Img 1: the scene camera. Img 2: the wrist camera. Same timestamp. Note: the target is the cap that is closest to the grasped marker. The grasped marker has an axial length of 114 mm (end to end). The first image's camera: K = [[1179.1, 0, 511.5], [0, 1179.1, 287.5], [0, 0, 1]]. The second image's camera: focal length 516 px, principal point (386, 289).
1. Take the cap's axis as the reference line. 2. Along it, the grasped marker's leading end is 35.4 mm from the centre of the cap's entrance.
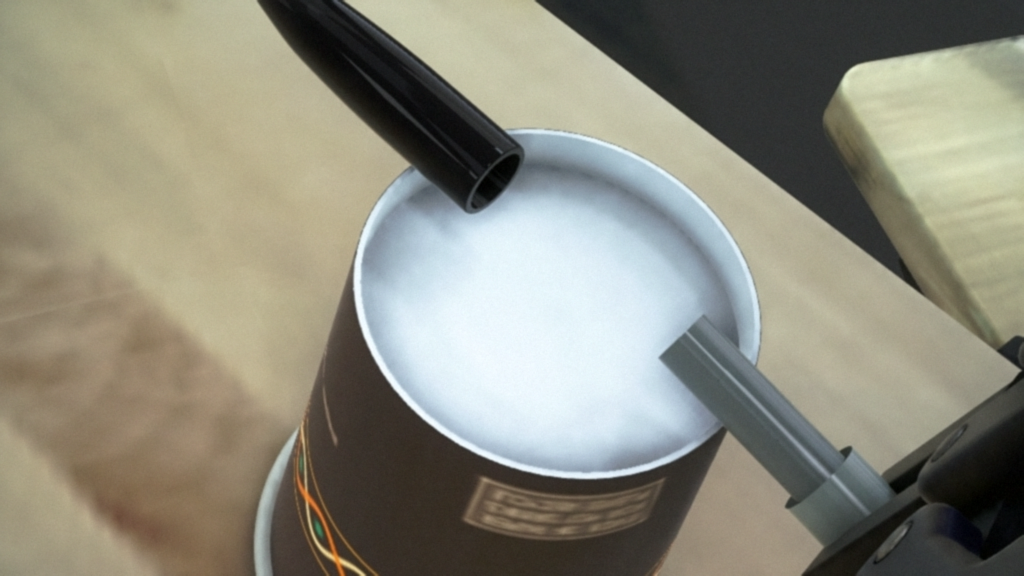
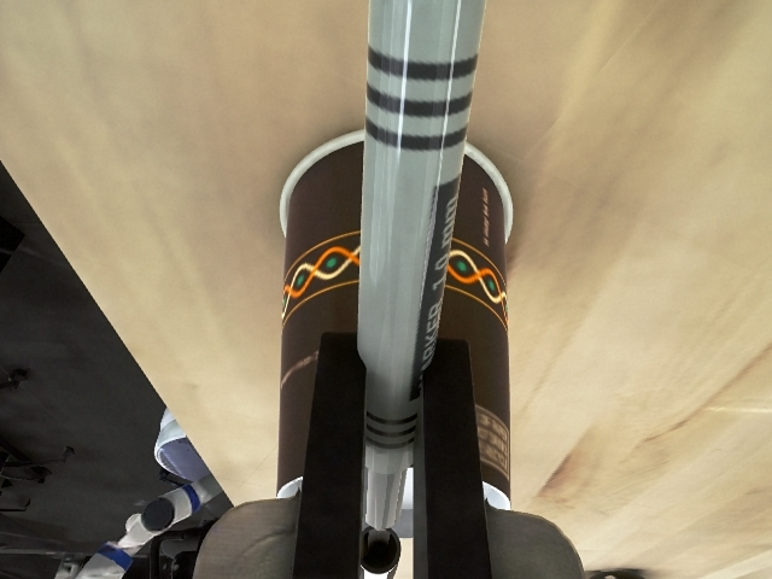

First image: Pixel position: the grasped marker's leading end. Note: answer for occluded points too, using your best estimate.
(680, 336)
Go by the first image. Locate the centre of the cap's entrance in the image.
(495, 181)
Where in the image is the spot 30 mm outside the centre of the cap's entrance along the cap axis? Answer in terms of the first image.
(648, 314)
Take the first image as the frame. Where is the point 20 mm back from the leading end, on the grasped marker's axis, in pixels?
(783, 440)
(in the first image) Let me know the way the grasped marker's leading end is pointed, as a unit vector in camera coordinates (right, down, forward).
[-0.69, -0.72, 0.12]
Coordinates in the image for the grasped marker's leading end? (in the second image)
(381, 509)
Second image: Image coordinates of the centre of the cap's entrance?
(378, 547)
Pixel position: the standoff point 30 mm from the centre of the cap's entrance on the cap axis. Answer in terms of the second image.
(383, 515)
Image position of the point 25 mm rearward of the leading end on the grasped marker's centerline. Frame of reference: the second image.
(386, 448)
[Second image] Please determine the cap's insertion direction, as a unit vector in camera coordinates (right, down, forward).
[-0.05, 0.64, 0.77]
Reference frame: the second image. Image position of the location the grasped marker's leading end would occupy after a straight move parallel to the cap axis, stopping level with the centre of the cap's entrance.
(375, 548)
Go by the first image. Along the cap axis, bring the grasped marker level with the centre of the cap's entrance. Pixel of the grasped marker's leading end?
(499, 178)
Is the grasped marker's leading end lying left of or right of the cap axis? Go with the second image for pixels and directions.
left
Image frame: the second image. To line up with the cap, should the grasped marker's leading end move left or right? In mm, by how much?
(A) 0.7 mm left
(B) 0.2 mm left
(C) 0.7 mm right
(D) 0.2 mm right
C
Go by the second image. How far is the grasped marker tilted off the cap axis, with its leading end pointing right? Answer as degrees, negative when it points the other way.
0
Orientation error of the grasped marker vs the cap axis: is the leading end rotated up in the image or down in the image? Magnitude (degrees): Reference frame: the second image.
9° down
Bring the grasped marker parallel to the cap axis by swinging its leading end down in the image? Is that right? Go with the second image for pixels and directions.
no
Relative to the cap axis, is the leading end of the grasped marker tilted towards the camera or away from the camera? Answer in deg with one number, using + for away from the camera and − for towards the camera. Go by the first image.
-7
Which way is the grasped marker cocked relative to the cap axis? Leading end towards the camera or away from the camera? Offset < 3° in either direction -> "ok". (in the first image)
towards
